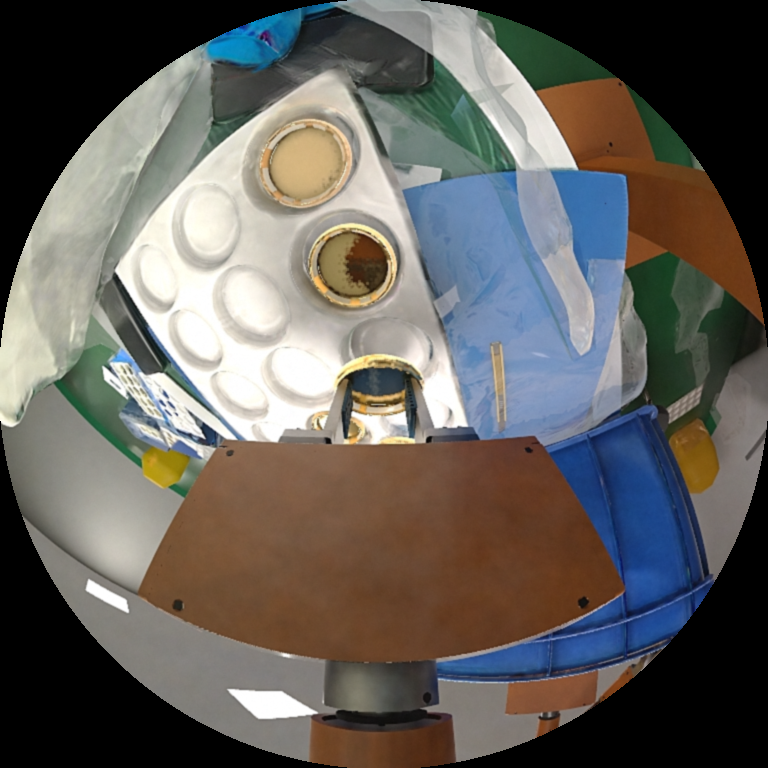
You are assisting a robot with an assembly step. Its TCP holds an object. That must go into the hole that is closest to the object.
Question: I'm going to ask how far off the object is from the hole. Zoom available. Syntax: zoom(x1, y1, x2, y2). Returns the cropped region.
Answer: zoom(280, 250, 480, 450)
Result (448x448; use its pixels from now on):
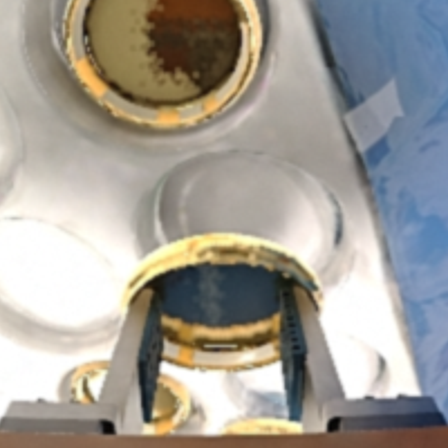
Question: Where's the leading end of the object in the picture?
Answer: (222, 297)
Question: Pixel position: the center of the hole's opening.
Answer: (243, 249)
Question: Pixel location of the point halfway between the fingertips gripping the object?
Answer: (222, 319)
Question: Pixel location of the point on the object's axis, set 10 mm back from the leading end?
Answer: (222, 321)
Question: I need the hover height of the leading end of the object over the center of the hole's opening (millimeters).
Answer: 32.9 mm
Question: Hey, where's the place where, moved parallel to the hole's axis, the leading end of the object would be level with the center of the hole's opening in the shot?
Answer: (232, 238)
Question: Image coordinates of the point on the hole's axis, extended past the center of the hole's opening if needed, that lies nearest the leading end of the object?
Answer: (234, 309)
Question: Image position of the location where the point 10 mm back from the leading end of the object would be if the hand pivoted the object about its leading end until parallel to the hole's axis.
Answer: (218, 318)
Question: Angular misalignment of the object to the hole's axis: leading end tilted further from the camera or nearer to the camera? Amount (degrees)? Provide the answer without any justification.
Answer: Nearer, 8.6°
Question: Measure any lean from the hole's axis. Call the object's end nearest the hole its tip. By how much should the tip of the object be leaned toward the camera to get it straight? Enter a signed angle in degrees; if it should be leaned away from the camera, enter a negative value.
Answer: -8.6°
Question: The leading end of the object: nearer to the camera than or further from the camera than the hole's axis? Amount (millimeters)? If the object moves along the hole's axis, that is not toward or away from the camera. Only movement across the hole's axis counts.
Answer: Nearer, 4.7 mm
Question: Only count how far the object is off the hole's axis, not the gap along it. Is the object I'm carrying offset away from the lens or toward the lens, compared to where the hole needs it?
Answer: It's offset toward the lens.
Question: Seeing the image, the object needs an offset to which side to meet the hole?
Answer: The right
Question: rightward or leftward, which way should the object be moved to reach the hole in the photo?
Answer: rightward
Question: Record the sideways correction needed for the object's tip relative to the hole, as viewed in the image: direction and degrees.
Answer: Right, 8.4°
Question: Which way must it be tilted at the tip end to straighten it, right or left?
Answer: right
